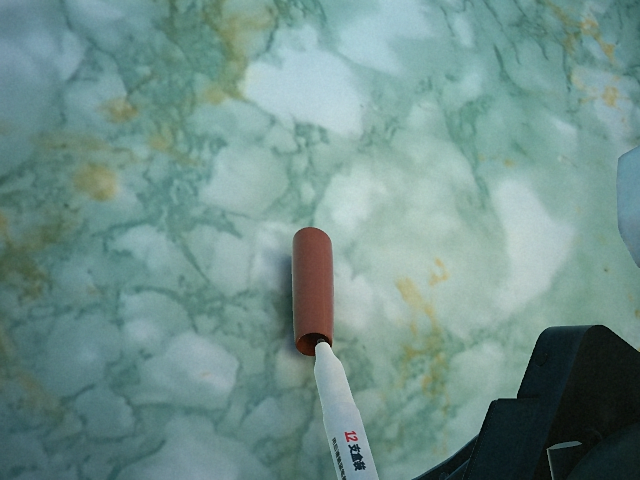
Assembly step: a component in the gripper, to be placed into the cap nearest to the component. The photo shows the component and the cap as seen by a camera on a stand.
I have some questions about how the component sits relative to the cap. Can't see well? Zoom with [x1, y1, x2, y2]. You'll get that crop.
[240, 270, 400, 430]
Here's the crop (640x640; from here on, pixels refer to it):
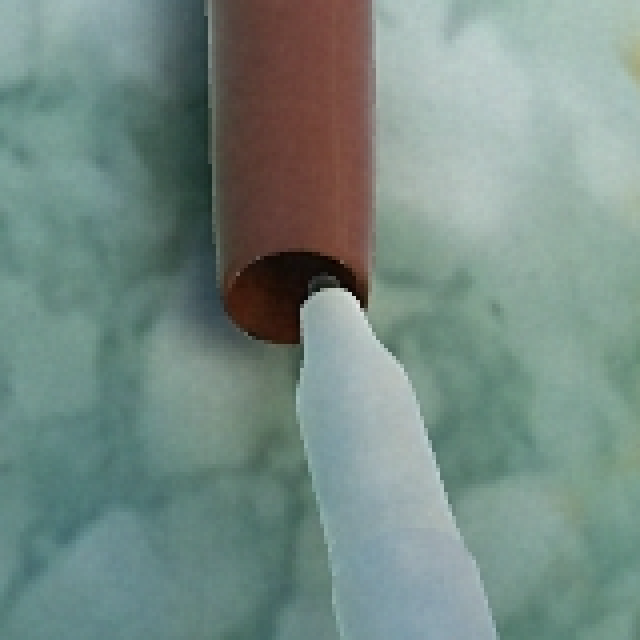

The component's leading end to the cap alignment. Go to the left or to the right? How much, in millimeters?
left, 2 mm

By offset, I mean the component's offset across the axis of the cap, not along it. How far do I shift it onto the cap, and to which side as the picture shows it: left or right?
2 mm to the left

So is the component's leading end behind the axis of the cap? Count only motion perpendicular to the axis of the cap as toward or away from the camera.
no

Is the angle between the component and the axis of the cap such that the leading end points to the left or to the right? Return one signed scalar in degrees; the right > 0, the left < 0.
-9

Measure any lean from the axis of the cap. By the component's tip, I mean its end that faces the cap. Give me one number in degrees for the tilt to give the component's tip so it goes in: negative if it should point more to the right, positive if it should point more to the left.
-9°

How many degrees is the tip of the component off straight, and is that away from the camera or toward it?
8°, away from the camera
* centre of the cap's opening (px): (295, 297)
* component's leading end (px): (321, 279)
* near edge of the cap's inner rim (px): (294, 252)
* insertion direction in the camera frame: [-0.01, -0.70, 0.72]
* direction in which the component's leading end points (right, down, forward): [-0.17, -0.58, 0.79]
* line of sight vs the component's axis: 40°
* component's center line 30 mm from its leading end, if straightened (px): (327, 604)
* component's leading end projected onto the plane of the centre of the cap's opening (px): (320, 252)
